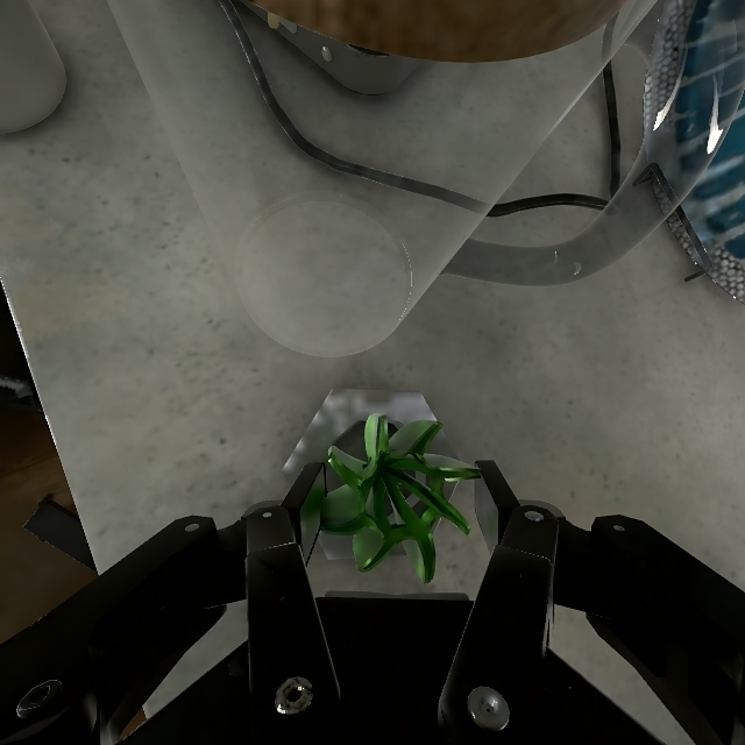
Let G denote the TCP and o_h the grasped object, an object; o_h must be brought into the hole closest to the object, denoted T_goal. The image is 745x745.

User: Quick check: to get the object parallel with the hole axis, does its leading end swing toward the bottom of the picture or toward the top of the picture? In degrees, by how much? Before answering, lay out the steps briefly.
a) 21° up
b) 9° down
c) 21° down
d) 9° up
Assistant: Leading end at [379, 468]
50 mm back along its center line: [404, 499]
If it were straight, that would be at [407, 476]
The difference has a component of 23.4 px toward the bottom of the picture
At about 3.0 px/mm, that's 23.4 / 3.0 = 7.8 mm
Its back end leans asin(7.8 / 50) = 9° that way, so its leading end points toward the top of the picture
Final answer: b
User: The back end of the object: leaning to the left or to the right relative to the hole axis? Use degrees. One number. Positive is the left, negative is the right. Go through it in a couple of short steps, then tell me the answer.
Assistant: Leading end at [379, 468]
50 mm back along its center line: [404, 499]
If it were straight, that would be at [407, 476]
The difference has a component of 2.3 px to the left
At about 2.79 px/mm, that's 2.3 / 2.79 = 0.8 mm
Its back end leans asin(0.8 / 50) = 1° that way, so its leading end points to the right
Final answer: 1
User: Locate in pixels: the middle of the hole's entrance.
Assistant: [377, 470]
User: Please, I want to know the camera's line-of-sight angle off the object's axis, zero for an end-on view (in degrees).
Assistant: 16°
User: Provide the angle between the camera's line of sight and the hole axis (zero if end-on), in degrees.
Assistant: 12°
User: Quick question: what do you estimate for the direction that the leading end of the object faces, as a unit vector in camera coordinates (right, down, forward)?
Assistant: [-0.16, 0.04, 0.99]
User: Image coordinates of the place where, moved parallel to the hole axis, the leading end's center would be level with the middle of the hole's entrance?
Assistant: [377, 467]
